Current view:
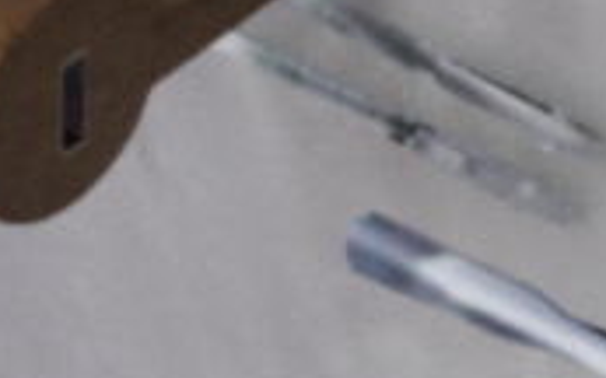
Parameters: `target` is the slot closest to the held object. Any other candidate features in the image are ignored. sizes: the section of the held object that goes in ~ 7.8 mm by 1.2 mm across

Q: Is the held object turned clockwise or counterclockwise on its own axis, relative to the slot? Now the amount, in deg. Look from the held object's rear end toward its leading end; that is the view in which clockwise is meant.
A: 3° clockwise

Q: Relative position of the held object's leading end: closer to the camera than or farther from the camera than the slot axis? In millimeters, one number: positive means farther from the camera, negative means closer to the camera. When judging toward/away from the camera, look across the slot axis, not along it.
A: +5

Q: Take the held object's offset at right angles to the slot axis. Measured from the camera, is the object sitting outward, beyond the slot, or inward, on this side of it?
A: Outward

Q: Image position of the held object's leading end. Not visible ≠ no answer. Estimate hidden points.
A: x=348, y=237

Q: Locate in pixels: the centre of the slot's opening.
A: x=74, y=105

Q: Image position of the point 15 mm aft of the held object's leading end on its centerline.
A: x=485, y=300

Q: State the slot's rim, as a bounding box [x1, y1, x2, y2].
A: [62, 55, 85, 149]

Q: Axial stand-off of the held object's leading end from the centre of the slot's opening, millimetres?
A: 25 mm

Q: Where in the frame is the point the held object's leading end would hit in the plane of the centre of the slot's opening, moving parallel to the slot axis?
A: x=101, y=120

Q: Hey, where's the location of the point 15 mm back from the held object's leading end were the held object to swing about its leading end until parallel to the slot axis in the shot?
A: x=485, y=301
